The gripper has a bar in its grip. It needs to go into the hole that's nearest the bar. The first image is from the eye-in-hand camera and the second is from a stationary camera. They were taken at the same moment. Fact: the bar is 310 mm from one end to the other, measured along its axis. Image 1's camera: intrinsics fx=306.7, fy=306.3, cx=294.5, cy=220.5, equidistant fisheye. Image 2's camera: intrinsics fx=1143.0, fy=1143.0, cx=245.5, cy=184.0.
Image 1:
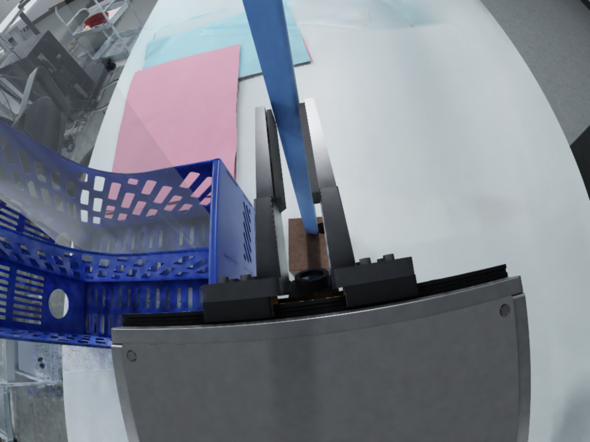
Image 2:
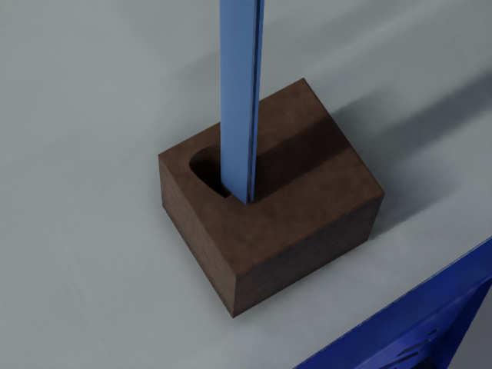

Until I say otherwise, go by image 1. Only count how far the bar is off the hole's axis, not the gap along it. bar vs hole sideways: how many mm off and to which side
8.9 mm, left
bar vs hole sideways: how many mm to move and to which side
8.9 mm, right
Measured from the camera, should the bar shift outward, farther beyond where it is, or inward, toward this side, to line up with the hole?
Outward
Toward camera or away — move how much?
1.5 mm away from the camera.
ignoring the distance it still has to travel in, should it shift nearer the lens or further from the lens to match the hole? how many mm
further from the lens, 1.5 mm
